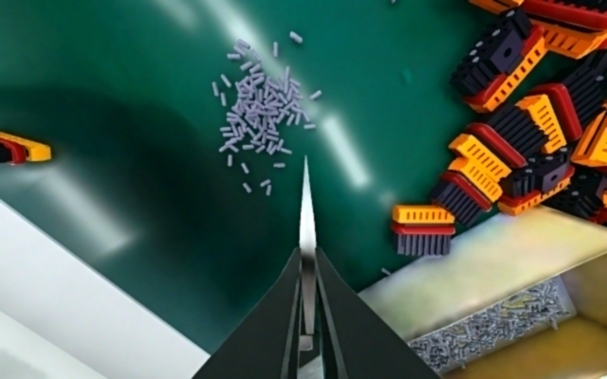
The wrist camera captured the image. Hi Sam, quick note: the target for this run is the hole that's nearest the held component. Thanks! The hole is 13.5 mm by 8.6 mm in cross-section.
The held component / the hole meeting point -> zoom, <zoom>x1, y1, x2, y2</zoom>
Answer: <zoom>270, 270, 370, 370</zoom>
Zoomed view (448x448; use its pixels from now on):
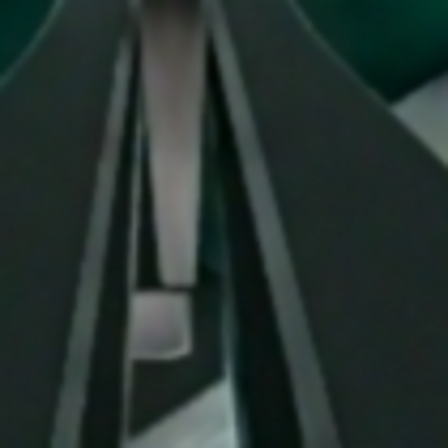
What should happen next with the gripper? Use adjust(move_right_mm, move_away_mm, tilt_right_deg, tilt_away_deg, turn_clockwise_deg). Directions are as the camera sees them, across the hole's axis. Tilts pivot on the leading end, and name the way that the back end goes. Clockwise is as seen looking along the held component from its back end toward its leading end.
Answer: adjust(-6.7, -2.9, -3, 3, 1)
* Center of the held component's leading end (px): (177, 280)
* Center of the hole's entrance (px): (138, 323)
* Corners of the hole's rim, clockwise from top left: (97, 295), (183, 293), (183, 354), (91, 355)
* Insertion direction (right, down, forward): [0.09, 0.96, 0.26]
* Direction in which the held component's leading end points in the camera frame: [0.03, 0.95, 0.31]
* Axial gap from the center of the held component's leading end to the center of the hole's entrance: 3.3 mm
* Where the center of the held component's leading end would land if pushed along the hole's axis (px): (179, 295)
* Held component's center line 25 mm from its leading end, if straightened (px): (164, 152)
